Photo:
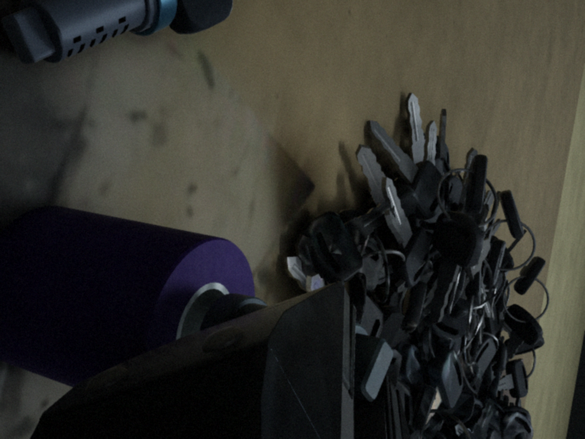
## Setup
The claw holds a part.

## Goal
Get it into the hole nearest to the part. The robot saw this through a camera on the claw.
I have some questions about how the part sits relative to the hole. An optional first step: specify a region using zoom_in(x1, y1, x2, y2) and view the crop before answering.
zoom_in(90, 99, 430, 439)
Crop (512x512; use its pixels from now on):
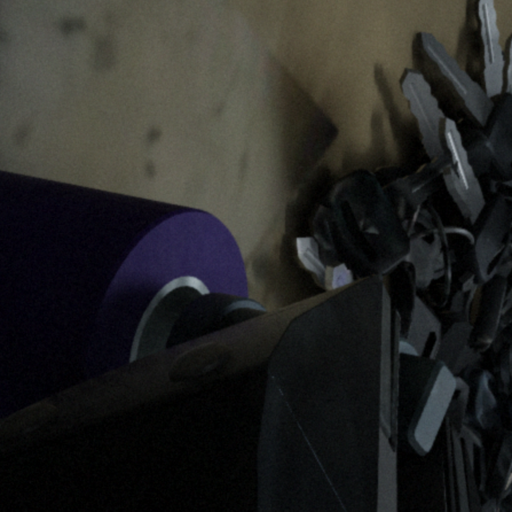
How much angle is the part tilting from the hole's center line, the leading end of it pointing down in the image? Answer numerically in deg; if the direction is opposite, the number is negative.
1.4
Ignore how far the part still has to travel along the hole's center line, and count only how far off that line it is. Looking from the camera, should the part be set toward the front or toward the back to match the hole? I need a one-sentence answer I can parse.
It should be set toward the back.
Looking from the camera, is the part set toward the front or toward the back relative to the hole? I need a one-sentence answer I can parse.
It is set toward the front.
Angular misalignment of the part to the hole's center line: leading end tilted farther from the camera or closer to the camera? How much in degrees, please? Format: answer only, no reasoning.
Farther, 10.8°
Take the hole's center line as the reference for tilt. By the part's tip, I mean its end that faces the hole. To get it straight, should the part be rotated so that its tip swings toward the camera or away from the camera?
Toward the camera
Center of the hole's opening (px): [174, 348]
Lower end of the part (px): [206, 354]
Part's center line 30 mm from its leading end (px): [427, 406]
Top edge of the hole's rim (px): [192, 287]
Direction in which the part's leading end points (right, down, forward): [-0.79, -0.07, 0.61]
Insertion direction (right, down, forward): [-0.87, -0.15, 0.46]
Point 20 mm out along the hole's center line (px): [318, 387]
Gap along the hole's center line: 6.5 mm
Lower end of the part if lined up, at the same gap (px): [218, 360]
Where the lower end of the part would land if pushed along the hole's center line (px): [161, 341]
